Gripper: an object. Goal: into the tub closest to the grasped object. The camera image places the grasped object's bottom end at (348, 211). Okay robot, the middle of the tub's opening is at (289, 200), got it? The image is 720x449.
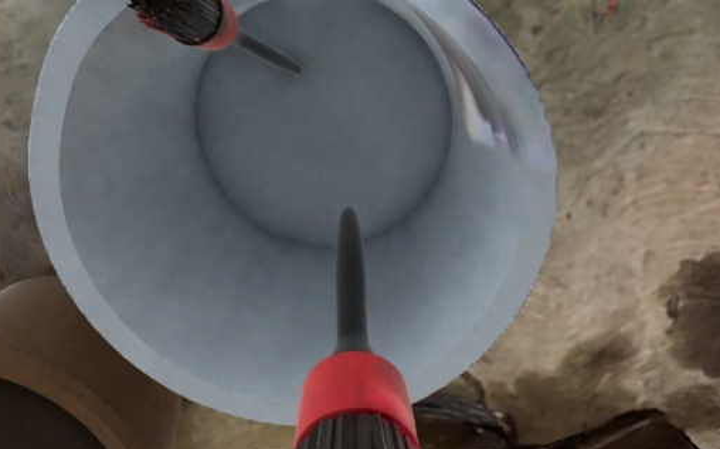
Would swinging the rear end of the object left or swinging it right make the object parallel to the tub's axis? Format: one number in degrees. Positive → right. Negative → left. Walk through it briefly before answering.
Leading end at (348, 211)
50 mm back along its center line: (350, 261)
If it were straight, that would be at (337, 256)
The difference has a component of 13.9 px right
At about 2.69 px/mm, that's 13.9 / 2.69 = 5.2 mm
Its rear end leans asin(5.2 / 50) = 6° that way, so its leading end points left
Final answer: -6

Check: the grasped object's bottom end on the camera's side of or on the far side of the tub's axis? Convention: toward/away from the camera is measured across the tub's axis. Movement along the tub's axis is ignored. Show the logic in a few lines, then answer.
Leading end at (348, 211), tub at (289, 200)
Gap along the axis ≈ 17.5 mm
Pushed straight in, it lands at (351, 198)
Its miss has a component of 22.3 px towards the camera
Scale that way ≈ 2.18 px/mm
Offset = 22.3 / 2.18 = 10.2 mm
Final answer: camera's side

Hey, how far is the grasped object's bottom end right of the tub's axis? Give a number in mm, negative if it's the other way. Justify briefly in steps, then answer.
Leading end at (348, 211), tub at (289, 200)
Gap along the axis ≈ 17.5 mm
Pushed straight in, it lands at (351, 198)
Its miss has a component of 58.7 px right
Scale that way ≈ 2.31 px/mm
Offset = 58.7 / 2.31 = 25.4 mm
Final answer: 25.4
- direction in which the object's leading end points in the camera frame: [-0.01, -0.49, 0.87]
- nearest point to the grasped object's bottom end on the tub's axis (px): (283, 213)
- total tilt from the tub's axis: 6°
